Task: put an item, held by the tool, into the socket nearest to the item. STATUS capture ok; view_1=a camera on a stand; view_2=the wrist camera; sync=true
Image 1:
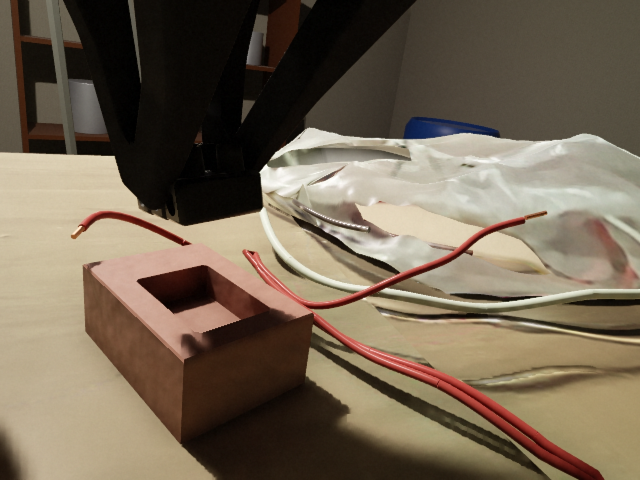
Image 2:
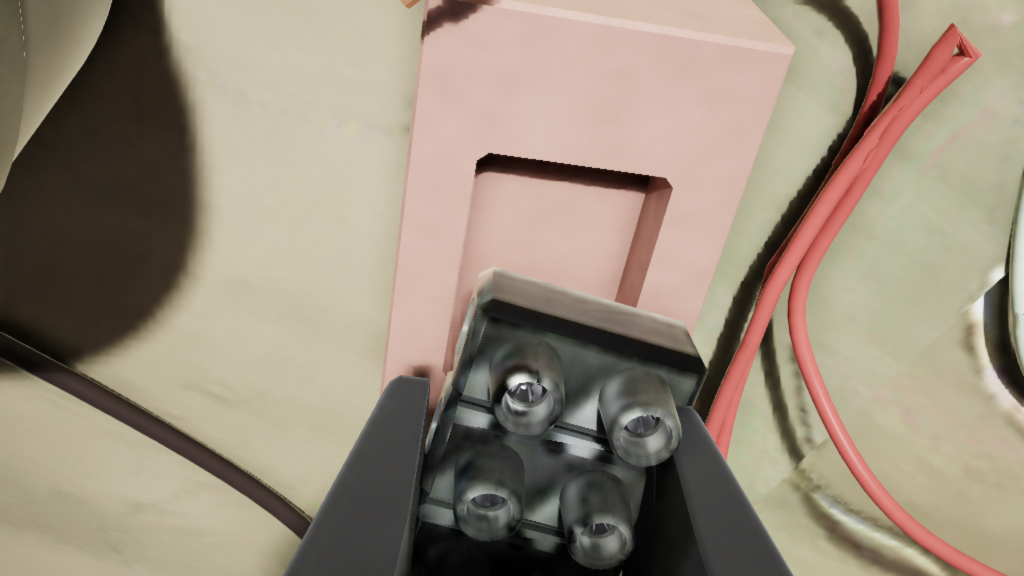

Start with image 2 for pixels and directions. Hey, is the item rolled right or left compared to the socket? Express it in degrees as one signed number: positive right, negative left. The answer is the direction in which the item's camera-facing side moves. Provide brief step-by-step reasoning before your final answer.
Across its leading end, its midline runs from [437, 401] to [635, 454]
Matched to the socket, that would run from [434, 413] to [639, 442]
So it's rolled about 8° right
=> 8

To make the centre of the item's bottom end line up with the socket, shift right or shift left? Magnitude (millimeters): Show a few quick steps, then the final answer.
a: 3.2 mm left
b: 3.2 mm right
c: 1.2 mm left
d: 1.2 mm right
Leading end at [537, 428], socket at [550, 285]
Gap along the axis ≈ 24.7 mm
Pushed straight in, it lands at [525, 290]
Its miss has a component of 25.4 px left
Scale that way ≈ 8.03 px/mm
Offset = 25.4 / 8.03 = 3.2 mm
=> b

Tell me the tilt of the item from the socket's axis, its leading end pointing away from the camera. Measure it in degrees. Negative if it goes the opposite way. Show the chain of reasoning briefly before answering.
If it were straight, the item would be seen about 43° from end-on
It's seen about 30° from end-on
Its rear end leans 43 - 30 = 13° closer to the camera, so its leading end points farther from the camera
=> 13

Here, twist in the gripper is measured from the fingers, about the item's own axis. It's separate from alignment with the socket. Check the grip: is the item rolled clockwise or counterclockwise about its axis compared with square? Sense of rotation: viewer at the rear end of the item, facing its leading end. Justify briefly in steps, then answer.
Across its leading end, its midline runs from [437, 401] to [635, 454]
Square in the fingers, that would run from [434, 417] to [640, 438]
So it's rolled about 10° clockwise
=> clockwise

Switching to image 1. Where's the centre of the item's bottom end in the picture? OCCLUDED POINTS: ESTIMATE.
[198, 211]

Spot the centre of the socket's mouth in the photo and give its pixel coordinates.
[202, 294]

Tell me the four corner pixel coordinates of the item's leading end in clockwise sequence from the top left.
[138, 212], [211, 199], [266, 211], [181, 228]

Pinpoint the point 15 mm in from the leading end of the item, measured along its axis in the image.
[190, 151]

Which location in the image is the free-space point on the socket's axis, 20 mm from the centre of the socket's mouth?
[205, 226]

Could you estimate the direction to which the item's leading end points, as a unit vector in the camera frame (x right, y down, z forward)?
[0.07, 0.97, 0.24]

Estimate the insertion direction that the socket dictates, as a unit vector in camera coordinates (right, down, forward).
[-0.13, 0.93, 0.34]

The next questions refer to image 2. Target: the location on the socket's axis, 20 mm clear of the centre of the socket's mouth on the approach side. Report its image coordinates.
[564, 391]

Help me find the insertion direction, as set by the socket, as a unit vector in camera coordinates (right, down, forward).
[-0.04, -0.56, 0.83]

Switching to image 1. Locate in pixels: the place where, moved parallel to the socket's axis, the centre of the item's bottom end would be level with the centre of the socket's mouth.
[194, 298]

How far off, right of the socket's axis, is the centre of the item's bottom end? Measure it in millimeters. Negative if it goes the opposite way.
-1.8

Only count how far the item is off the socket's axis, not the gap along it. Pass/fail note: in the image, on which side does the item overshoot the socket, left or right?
Left
